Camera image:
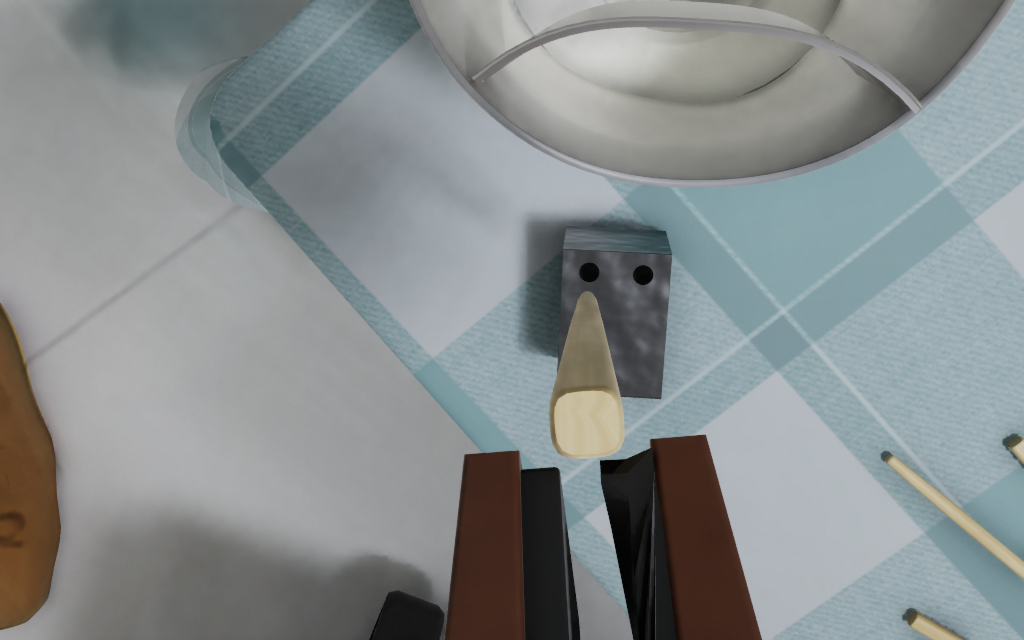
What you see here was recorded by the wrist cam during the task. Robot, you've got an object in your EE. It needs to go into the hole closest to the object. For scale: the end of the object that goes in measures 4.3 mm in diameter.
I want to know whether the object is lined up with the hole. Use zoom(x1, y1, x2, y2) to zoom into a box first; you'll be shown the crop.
zoom(550, 230, 680, 360)
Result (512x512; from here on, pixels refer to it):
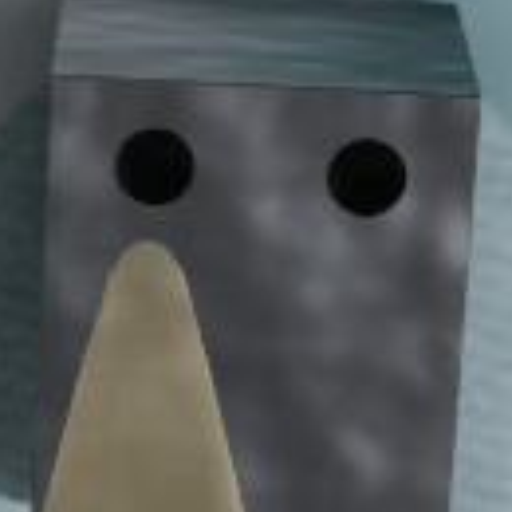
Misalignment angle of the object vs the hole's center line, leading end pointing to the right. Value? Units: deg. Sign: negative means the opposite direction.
0
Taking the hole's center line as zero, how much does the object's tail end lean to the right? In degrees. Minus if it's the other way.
0
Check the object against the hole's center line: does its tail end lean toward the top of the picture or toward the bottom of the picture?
up
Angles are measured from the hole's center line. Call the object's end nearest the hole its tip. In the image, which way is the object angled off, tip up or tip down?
Tip down
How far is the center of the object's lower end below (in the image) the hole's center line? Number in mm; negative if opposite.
-1.5
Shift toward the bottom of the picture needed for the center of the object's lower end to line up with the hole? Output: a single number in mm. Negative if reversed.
1.5
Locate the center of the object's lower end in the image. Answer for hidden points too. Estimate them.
(146, 266)
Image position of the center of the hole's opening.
(154, 167)
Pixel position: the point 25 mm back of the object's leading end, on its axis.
(146, 285)
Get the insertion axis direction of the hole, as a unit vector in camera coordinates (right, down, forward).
[0.08, -0.28, 0.96]
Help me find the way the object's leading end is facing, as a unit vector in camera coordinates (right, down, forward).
[0.07, -0.06, 1.00]
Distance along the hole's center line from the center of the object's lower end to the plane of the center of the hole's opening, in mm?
Hard to tell from nearly end-on: roughly 28 to 61 mm. A look from the side would help.
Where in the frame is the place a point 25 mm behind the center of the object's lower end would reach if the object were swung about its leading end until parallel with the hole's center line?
(141, 376)
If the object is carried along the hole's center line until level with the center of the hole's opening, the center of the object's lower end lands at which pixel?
(152, 145)
